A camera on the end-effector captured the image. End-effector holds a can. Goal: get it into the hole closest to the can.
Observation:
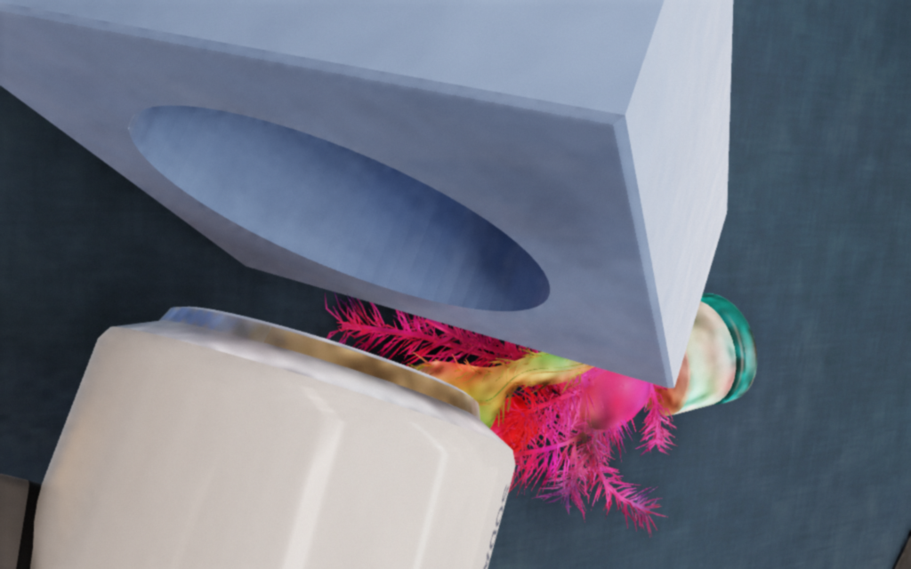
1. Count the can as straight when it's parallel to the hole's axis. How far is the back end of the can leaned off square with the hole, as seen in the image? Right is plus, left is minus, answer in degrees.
3.9°
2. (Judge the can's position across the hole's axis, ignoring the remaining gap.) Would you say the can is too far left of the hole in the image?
No
